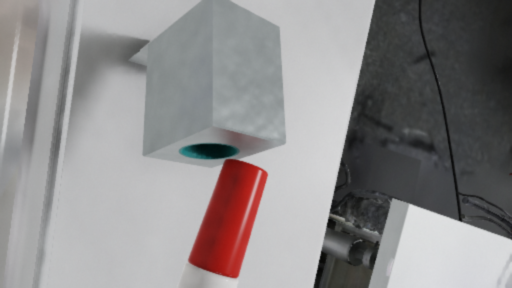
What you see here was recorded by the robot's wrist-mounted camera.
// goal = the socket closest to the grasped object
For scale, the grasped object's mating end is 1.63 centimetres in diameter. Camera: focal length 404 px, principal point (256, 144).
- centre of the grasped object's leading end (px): (246, 166)
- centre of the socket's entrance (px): (209, 151)
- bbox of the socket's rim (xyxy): [181, 143, 237, 159]
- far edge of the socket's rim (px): (210, 159)
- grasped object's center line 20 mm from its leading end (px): (227, 224)
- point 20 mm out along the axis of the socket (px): (209, 211)
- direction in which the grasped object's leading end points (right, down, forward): [0.30, -0.92, 0.23]
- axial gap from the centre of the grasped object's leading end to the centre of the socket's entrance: 5 mm
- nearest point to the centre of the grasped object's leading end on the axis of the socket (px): (209, 167)
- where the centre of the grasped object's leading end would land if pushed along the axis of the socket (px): (246, 151)
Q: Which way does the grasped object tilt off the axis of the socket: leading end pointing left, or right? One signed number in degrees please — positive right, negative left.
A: 19
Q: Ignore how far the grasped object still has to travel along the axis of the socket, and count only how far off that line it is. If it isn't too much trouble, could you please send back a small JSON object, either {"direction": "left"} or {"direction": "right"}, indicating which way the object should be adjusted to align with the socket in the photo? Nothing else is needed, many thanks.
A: {"direction": "left"}
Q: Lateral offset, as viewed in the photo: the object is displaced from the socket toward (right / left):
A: Right
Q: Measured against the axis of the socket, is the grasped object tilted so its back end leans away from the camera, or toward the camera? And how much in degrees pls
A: away, 4°
